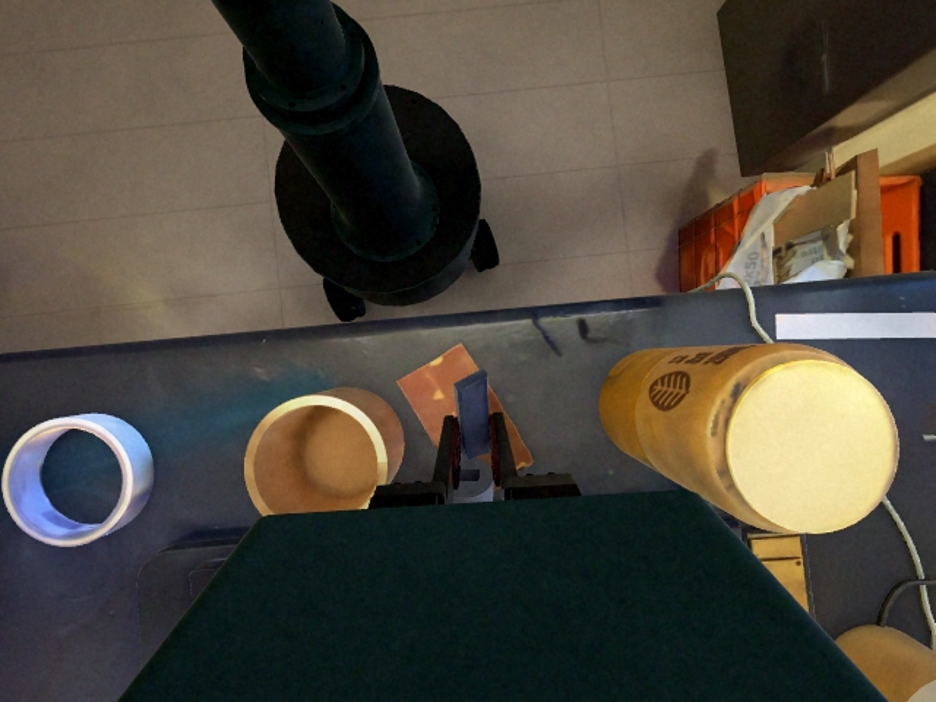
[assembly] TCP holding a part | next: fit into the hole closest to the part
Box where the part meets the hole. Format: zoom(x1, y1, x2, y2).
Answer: zoom(370, 320, 550, 500)
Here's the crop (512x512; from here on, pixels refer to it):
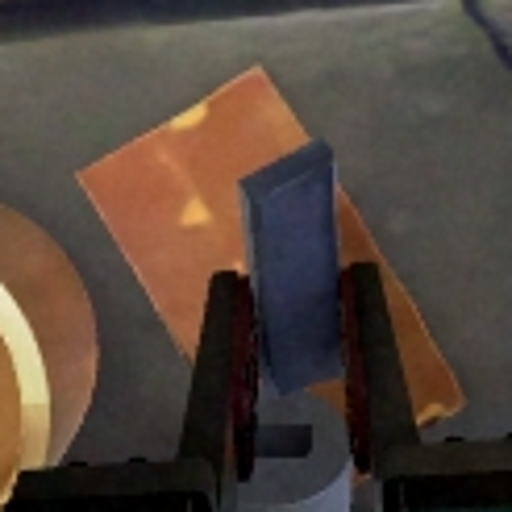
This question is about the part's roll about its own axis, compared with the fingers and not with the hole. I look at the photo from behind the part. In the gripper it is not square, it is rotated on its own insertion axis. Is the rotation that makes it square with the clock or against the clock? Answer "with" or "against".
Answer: with
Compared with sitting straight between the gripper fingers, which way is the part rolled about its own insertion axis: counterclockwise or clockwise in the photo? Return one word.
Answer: counterclockwise
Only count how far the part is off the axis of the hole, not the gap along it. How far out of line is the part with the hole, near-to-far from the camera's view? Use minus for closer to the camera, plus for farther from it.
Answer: -5 mm
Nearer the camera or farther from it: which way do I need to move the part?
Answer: Farther from it.
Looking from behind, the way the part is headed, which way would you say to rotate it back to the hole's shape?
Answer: Clockwise.
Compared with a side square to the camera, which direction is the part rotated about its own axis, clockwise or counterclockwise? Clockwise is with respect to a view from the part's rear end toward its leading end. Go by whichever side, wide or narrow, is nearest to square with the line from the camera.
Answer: counterclockwise
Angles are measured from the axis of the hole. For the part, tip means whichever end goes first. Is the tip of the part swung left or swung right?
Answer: It's swung right.
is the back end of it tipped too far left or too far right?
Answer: left
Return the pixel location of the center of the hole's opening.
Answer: (270, 440)
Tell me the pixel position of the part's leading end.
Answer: (304, 379)
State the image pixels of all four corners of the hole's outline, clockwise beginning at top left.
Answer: (229, 424), (311, 424), (312, 457), (227, 457)
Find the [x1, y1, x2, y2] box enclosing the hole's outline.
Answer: [227, 424, 312, 457]
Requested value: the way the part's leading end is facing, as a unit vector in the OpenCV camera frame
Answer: [0.08, 0.89, 0.45]
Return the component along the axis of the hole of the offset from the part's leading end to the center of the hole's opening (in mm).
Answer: 21
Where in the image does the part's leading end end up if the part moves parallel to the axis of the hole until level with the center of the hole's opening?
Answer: (303, 458)
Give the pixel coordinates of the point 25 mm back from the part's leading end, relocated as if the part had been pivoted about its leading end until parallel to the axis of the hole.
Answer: (306, 278)
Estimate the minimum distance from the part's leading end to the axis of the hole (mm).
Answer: 8
